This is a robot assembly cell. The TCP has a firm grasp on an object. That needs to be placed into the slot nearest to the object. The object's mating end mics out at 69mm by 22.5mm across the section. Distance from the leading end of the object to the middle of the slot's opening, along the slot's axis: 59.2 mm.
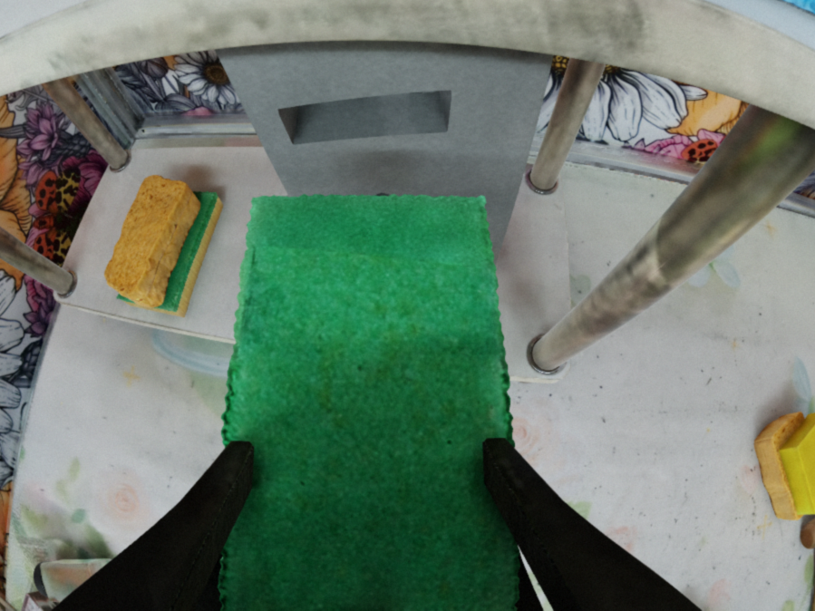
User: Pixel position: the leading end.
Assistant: (367, 213)

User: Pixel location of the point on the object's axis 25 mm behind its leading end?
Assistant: (367, 287)

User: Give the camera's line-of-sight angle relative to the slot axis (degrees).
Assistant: 45

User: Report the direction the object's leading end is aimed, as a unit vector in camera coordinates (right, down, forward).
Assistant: [0.00, -0.89, 0.46]

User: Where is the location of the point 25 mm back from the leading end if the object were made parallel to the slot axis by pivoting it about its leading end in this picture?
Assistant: (369, 288)

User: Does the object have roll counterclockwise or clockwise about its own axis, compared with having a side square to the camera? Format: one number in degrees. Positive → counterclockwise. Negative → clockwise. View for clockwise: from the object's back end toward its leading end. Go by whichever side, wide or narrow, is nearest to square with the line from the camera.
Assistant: +1

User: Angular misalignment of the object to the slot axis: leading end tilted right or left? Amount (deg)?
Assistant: 1 degree right

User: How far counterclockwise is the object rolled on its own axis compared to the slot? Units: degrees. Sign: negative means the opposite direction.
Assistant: -7

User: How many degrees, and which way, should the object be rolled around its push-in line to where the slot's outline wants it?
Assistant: 7° counterclockwise.

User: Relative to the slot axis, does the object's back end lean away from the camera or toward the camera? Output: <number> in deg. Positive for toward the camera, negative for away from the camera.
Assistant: +2

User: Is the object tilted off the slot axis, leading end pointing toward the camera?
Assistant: no

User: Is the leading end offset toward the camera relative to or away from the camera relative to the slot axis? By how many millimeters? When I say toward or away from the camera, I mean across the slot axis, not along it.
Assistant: 18.4 mm toward
